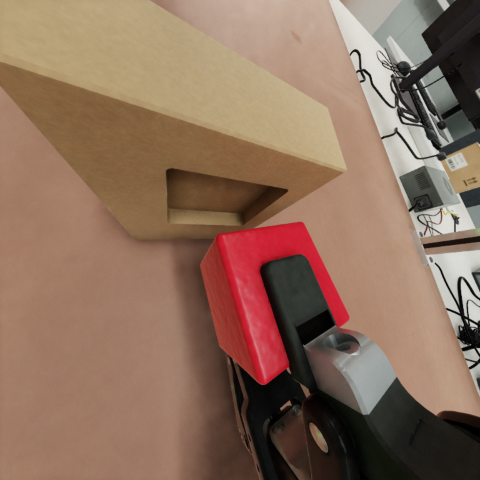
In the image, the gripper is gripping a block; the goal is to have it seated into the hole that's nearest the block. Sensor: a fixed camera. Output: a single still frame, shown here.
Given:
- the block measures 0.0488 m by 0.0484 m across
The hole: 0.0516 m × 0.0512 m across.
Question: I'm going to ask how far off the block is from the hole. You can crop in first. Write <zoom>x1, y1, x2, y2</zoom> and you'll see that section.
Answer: <zoom>90, 100, 370, 380</zoom>
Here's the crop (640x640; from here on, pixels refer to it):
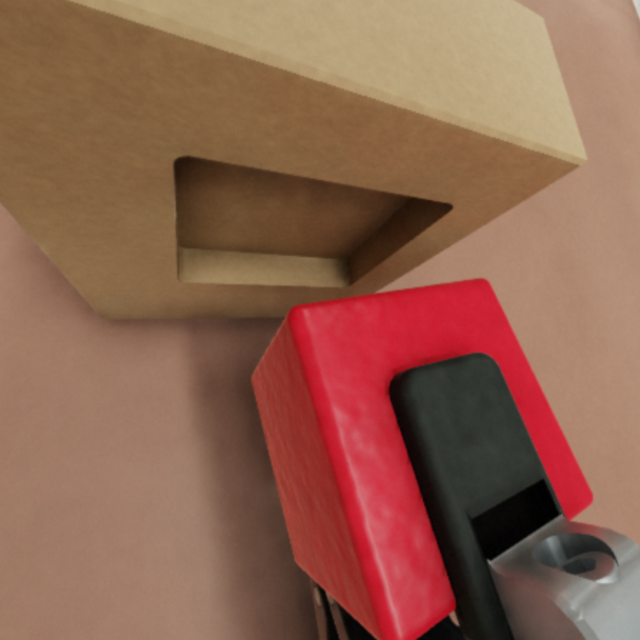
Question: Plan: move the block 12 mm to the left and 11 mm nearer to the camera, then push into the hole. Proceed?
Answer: No. Tilt the block's back end 11 degrees to the left and 5 degrees further from the camera, pivoting on its leading end. Then make that move, and guide it straight in.
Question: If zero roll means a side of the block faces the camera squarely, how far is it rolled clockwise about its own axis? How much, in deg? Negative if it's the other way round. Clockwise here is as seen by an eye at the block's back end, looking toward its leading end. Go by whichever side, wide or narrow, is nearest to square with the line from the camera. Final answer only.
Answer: 30
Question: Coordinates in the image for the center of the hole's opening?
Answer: x=298, y=249
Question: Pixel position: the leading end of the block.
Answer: x=356, y=329
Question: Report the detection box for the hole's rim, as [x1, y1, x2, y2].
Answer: [172, 152, 458, 287]
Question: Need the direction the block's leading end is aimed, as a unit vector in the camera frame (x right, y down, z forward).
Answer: [-0.31, -0.91, 0.28]
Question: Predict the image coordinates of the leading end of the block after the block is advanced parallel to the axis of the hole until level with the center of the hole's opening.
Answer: x=347, y=261
